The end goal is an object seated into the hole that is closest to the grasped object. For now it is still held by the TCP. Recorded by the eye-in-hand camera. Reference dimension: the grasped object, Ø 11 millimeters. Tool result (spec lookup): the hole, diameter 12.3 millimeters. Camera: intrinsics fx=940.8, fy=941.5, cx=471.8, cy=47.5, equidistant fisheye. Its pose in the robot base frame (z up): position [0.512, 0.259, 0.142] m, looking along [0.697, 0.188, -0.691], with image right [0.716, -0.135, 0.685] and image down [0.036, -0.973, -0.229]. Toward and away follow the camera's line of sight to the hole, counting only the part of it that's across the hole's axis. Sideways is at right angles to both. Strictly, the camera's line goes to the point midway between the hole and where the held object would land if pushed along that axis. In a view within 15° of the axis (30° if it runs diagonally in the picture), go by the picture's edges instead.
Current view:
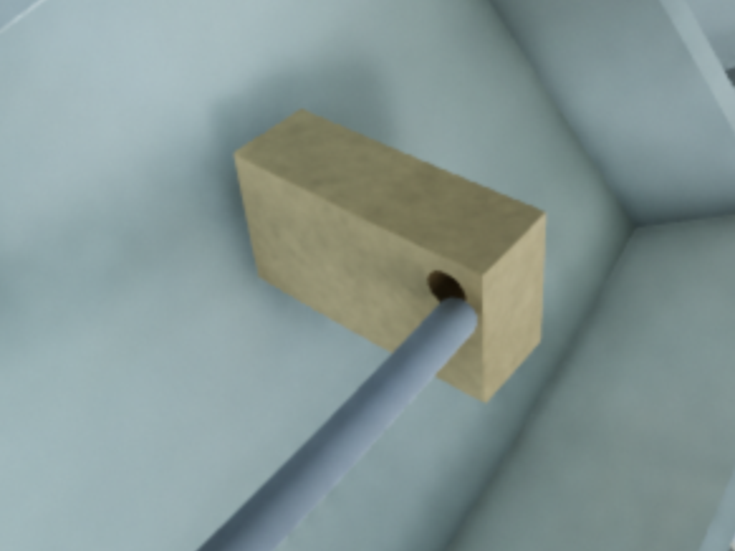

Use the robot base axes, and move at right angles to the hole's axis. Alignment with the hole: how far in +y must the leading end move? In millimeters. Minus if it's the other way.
5.1
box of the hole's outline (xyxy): [427, 270, 466, 309]
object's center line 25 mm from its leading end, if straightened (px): [401, 371]
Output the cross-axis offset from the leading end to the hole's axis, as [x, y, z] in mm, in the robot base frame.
[-2.6, 5.1, -3.3]
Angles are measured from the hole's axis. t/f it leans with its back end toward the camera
true
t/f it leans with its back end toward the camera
true
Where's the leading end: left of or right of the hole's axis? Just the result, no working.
right
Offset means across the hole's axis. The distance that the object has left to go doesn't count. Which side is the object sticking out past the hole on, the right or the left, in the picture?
right
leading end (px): [461, 311]
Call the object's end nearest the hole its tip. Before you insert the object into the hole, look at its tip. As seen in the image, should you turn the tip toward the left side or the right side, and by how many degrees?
The right side, 2 degrees
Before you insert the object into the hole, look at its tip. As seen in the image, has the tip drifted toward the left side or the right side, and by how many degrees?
The left side, 2 degrees
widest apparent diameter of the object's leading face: 41 px
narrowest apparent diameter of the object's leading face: 26 px
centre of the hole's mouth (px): [446, 290]
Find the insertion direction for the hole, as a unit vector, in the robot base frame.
[0.89, 0.46, 0.00]
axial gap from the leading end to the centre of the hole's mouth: 1.7 mm
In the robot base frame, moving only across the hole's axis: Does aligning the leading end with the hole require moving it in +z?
no
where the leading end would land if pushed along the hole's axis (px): [465, 308]
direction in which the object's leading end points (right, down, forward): [0.51, -0.38, 0.77]
